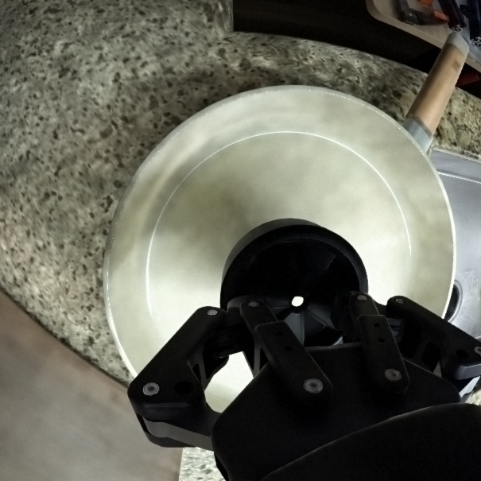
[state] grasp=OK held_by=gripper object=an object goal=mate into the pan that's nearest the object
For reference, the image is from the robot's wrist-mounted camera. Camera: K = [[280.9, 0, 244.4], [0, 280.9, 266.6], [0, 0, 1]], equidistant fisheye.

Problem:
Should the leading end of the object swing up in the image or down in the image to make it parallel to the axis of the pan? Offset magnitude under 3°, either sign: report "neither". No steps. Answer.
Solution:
neither
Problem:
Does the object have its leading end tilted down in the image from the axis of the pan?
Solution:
No
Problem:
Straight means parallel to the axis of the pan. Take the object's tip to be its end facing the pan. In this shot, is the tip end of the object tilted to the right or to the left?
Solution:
It's tilted to the right.
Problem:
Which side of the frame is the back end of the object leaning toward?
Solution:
Left
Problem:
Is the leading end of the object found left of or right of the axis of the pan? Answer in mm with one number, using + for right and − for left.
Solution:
-24.1
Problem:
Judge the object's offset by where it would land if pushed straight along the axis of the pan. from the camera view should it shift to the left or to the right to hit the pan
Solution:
to the right
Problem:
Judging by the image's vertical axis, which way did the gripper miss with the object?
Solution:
Up
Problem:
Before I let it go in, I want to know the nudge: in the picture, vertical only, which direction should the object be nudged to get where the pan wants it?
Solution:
Down
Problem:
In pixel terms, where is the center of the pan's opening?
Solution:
[318, 298]
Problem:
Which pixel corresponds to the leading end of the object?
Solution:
[288, 284]
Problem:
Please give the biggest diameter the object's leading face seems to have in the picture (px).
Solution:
130
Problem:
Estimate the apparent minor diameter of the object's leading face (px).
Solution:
120
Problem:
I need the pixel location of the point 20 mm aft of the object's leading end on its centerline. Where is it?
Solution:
[294, 296]
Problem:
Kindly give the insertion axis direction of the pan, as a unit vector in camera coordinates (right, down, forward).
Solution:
[-0.15, -0.24, 0.96]
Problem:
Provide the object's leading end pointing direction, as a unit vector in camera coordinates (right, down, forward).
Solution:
[-0.05, -0.28, 0.96]
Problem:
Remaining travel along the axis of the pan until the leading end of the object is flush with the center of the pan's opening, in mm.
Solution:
4.8 mm
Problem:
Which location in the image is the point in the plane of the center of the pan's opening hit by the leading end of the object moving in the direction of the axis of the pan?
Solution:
[286, 282]
